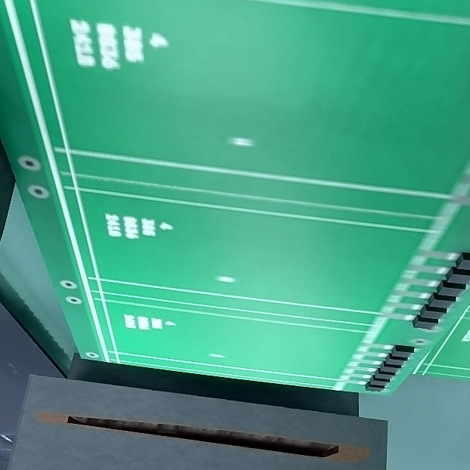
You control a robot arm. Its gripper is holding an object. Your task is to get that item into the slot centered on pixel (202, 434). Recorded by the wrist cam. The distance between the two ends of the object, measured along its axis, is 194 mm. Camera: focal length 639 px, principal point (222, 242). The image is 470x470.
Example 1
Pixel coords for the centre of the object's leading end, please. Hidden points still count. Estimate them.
(235, 375)
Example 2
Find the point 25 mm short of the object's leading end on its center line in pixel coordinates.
(243, 336)
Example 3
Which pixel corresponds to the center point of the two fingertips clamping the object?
(279, 124)
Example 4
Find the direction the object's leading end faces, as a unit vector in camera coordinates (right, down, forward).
[-0.05, 0.53, 0.85]
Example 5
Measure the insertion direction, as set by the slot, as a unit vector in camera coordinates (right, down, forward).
[0.00, 0.37, 0.93]
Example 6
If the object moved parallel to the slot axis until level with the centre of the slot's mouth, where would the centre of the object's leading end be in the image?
(233, 392)
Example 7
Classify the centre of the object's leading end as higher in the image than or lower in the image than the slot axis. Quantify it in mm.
12.1 mm higher
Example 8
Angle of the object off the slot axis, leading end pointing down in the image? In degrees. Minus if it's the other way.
10
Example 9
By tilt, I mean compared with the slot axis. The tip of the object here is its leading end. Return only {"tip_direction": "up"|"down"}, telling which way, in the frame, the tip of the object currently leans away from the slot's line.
{"tip_direction": "down"}
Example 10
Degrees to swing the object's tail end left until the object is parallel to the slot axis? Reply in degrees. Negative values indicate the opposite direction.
3
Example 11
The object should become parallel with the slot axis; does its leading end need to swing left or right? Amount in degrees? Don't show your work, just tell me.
3° right
